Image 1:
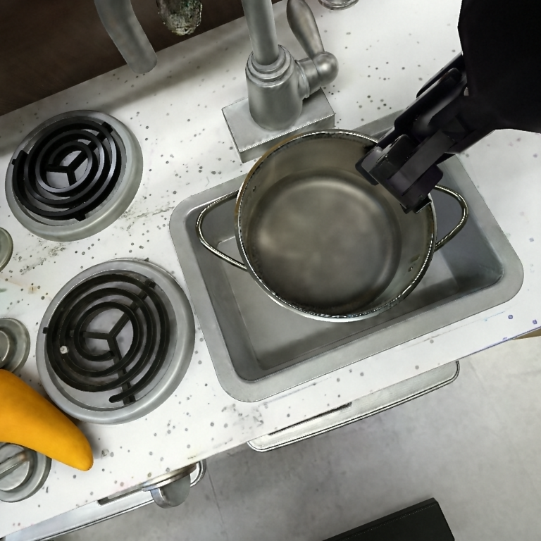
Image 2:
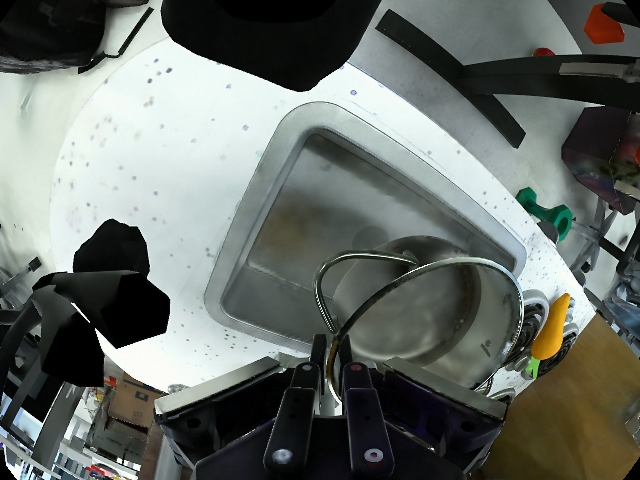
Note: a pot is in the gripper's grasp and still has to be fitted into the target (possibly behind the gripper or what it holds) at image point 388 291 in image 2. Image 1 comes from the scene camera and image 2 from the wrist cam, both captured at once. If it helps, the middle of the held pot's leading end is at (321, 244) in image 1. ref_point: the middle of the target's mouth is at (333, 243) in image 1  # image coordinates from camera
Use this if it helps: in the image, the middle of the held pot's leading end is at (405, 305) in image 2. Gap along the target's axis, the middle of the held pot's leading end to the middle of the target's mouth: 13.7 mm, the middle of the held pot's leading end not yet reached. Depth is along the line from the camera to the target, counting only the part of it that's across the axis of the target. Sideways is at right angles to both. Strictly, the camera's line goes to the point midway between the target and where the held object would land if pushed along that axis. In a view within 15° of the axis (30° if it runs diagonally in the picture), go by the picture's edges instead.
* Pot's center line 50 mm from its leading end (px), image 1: (332, 225)
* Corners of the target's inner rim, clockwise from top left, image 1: (180, 214), (415, 117), (511, 277), (239, 387)
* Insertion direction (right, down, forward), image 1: [0.12, 0.25, 0.96]
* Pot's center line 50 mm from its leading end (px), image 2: (430, 348)
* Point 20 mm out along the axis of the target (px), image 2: (396, 307)
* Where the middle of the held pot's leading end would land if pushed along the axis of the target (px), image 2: (400, 294)
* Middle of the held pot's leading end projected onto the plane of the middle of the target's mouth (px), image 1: (321, 250)

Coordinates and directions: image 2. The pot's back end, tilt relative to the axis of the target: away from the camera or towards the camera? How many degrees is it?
Towards, 8 degrees

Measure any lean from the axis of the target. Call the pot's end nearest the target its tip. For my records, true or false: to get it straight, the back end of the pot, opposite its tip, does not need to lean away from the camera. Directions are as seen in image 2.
False

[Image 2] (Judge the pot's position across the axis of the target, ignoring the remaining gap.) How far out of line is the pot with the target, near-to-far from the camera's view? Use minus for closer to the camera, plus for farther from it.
+9.1 mm

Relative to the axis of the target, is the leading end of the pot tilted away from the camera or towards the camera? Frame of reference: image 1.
Away

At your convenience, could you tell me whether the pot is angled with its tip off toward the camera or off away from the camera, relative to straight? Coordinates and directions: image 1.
Away
